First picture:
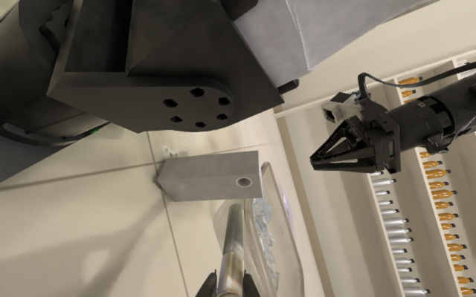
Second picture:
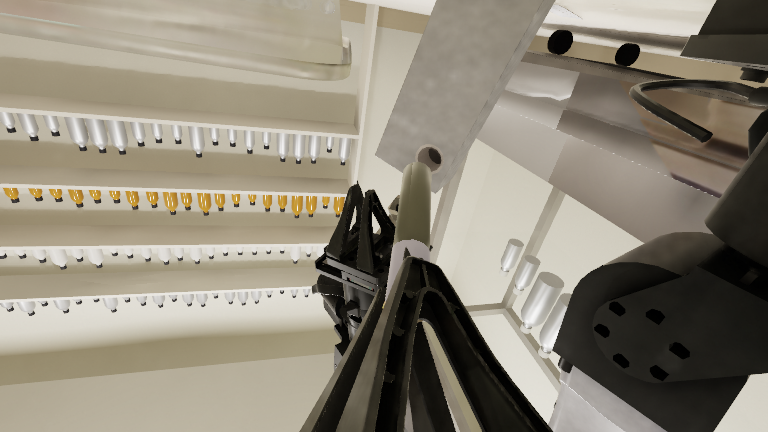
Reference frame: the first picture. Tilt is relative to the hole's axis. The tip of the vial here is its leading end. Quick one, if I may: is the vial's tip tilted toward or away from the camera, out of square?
Away
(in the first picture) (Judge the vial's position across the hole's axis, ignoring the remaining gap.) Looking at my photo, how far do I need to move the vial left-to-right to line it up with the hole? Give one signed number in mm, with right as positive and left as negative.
+7 mm
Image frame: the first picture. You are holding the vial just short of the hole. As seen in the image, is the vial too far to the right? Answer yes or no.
No
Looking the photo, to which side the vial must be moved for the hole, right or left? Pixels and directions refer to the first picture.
Right
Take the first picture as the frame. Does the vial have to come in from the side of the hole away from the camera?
No
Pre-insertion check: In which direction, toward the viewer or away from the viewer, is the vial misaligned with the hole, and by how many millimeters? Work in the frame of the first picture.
Toward the viewer, 4 mm
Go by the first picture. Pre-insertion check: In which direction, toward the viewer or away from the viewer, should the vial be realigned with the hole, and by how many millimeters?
Away from the viewer, 4 mm
